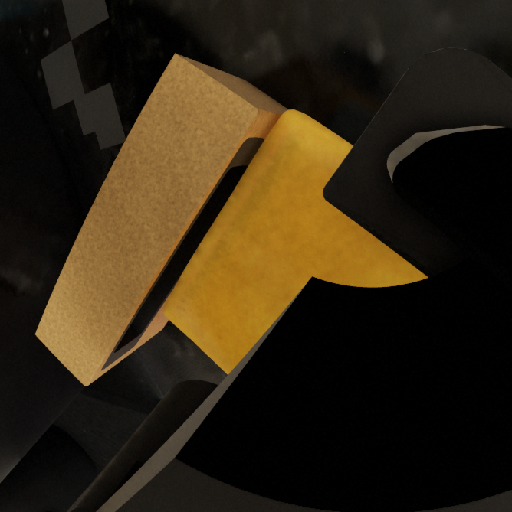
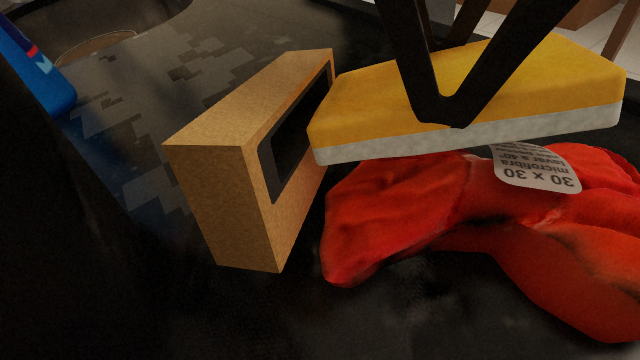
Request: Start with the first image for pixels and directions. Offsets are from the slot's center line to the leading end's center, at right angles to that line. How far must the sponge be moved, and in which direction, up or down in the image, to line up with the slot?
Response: 23.2 mm down

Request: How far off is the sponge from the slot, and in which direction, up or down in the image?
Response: 23.2 mm up

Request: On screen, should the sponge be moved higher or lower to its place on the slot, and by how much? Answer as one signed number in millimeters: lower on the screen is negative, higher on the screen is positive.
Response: -23.2 mm

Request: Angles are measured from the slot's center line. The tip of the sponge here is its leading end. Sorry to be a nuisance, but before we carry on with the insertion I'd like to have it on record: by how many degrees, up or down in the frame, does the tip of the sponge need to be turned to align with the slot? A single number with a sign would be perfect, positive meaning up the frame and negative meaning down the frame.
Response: -2°

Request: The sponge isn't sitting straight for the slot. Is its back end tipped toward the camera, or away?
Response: Toward

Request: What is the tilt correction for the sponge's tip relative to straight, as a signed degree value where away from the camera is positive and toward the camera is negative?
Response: -10°
